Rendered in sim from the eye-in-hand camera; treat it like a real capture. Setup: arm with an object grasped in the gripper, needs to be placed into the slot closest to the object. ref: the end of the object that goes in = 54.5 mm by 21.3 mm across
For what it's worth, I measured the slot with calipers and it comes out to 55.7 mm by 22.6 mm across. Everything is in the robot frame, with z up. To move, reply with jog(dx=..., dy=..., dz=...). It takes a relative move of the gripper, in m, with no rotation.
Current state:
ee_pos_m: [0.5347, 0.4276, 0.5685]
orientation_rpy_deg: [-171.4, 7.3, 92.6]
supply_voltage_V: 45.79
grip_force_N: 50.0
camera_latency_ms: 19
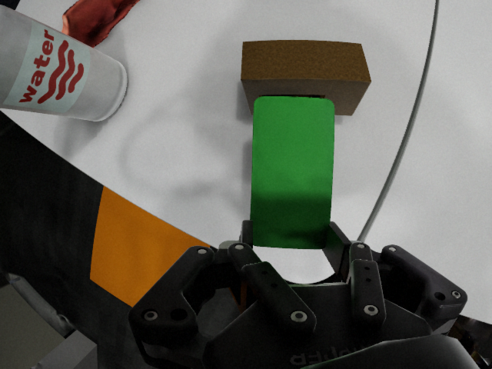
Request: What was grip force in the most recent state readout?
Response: 50.0 N
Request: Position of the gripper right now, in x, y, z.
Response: [0.5347, 0.4276, 0.5685]
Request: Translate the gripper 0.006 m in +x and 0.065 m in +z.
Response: jog(dx=0.0060, dy=0.0000, dz=0.0650)
